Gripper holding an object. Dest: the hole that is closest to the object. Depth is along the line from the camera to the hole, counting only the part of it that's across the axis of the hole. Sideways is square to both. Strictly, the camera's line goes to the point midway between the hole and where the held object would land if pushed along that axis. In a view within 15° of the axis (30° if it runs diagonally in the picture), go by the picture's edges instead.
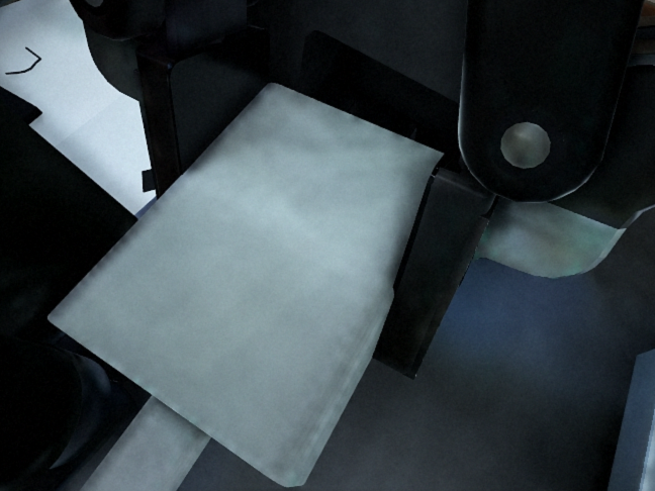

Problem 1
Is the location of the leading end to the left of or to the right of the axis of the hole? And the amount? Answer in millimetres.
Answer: right, 0.2 mm
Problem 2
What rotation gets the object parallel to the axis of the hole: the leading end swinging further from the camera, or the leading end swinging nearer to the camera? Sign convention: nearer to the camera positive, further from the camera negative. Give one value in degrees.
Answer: -10.7
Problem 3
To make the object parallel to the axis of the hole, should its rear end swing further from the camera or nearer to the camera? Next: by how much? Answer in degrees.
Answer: nearer, 10.7°
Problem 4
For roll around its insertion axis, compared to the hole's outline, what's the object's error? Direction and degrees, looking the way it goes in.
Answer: Counterclockwise 7.8°
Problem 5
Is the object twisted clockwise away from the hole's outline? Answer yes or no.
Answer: No
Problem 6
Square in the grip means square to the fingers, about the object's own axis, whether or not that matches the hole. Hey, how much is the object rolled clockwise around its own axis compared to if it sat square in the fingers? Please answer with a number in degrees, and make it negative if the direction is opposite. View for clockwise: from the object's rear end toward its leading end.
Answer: 0.7
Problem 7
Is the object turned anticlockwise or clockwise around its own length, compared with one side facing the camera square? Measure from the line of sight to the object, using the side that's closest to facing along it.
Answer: anticlockwise
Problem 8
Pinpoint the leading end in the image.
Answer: [382, 121]
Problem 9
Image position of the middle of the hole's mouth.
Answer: [383, 119]
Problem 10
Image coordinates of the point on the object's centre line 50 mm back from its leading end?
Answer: [211, 363]
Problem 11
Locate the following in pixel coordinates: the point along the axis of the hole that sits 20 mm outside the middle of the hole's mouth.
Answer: [327, 181]
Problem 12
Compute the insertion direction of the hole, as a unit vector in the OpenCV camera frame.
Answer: [0.49, -0.62, 0.62]
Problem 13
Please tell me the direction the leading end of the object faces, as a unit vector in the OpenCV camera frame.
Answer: [0.49, -0.74, 0.45]
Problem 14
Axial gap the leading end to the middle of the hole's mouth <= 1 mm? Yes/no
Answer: yes
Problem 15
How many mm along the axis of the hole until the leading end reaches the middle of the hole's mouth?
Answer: 1.0 mm
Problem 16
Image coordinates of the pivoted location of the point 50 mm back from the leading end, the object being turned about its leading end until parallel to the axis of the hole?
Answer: [190, 335]
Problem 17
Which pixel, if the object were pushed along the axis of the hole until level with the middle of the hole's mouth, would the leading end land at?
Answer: [384, 119]
